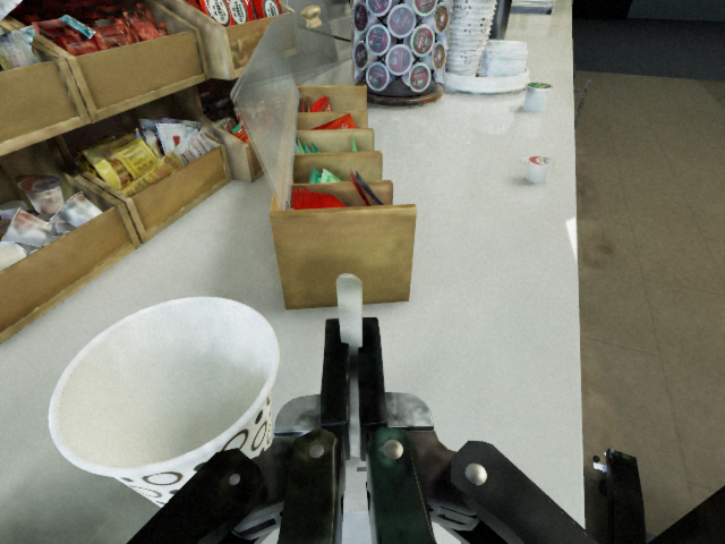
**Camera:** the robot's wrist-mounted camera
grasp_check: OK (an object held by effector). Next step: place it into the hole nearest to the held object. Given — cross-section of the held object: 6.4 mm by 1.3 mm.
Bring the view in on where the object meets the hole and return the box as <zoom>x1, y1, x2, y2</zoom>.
<zoom>310, 400, 430, 520</zoom>
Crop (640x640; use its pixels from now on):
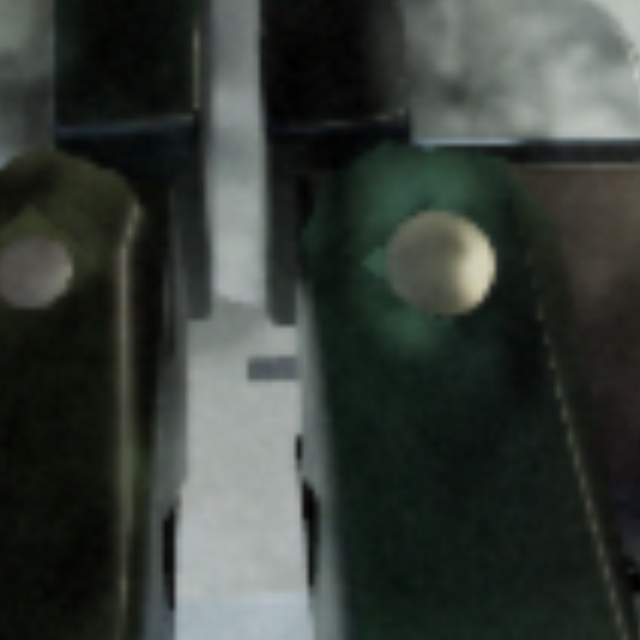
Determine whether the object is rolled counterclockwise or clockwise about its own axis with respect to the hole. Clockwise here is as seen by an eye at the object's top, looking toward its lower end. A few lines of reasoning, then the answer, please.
Across its lower end, its midline runs from [218, 290] to [275, 303]
Matched to the hole, that would run from [217, 298] to [276, 295]
So it's rolled about 15° clockwise
So: Clockwise
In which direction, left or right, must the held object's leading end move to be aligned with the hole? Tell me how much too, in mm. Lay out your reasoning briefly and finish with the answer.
Lower end at [247, 296], hole at [286, 368]
Gap along the axis ≈ 0.6 mm
Pushed straight in, it lands at [247, 300]
Its miss has a component of 38.2 px left
Scale that way ≈ 10.76 px/mm
Offset = 38.2 / 10.76 = 3.6 mm
So: Right, 3.6 mm
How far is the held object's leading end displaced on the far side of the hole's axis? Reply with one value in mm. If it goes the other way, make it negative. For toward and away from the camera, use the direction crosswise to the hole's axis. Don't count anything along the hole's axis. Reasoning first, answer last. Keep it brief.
Lower end at [247, 296], hole at [286, 368]
Gap along the axis ≈ 0.6 mm
Pushed straight in, it lands at [247, 300]
Its miss has a component of 69.2 px away from the camera
Scale that way ≈ 10.66 px/mm
Offset = 69.2 / 10.66 = 6.5 mm
So: +6.5
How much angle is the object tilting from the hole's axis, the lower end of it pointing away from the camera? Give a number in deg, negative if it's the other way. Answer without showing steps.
+11
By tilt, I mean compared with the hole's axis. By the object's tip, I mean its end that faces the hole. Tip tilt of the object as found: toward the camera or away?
As found, the tip is tilted 11° away from the camera.
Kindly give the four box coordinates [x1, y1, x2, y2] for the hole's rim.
[246, 354, 326, 382]
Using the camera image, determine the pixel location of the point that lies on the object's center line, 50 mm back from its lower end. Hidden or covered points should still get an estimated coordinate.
[238, 95]
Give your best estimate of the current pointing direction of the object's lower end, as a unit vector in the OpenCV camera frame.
[0.00, 0.65, 0.76]
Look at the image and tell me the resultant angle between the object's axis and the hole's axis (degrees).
11°
